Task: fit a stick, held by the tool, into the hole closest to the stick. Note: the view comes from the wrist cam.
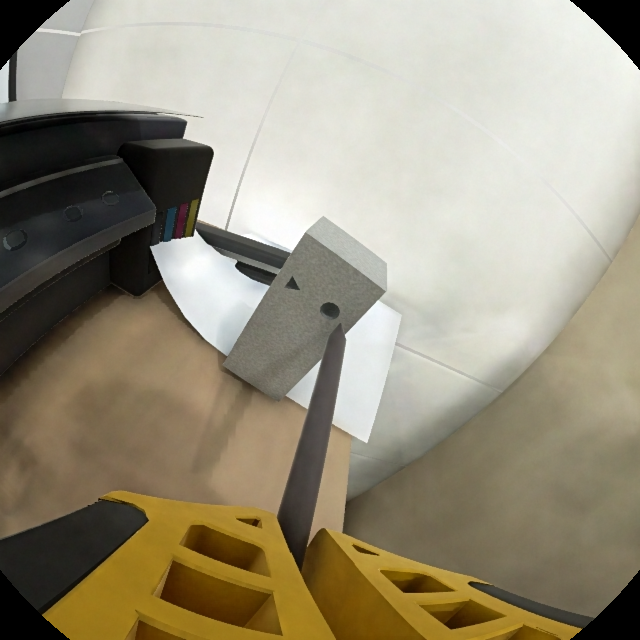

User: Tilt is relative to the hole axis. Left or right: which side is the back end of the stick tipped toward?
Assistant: Right

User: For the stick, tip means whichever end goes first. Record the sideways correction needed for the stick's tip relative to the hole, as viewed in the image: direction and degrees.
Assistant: Right, 2°

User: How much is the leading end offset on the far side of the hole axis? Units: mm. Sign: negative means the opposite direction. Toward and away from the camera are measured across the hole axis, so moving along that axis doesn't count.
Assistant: 1

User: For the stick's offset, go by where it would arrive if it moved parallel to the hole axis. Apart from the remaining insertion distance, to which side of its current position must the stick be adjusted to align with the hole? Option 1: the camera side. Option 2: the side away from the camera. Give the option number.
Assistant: 1

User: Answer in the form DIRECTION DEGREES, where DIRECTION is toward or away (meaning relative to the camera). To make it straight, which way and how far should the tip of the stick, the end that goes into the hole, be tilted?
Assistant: toward 3

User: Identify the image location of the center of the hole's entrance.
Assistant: [329, 311]

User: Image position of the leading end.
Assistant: [340, 323]

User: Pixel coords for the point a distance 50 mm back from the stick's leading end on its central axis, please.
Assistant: [323, 399]

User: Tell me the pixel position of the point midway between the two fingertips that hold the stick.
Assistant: [289, 532]

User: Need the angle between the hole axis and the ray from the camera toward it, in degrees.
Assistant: 32°

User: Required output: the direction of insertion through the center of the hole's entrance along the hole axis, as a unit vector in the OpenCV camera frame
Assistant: [0.21, -0.52, 0.83]

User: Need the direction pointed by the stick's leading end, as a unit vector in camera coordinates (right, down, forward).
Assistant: [0.17, -0.48, 0.86]

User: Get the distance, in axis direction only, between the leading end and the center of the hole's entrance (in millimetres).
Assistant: 6 mm

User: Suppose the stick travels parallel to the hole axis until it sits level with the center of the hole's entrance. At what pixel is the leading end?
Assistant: [342, 317]
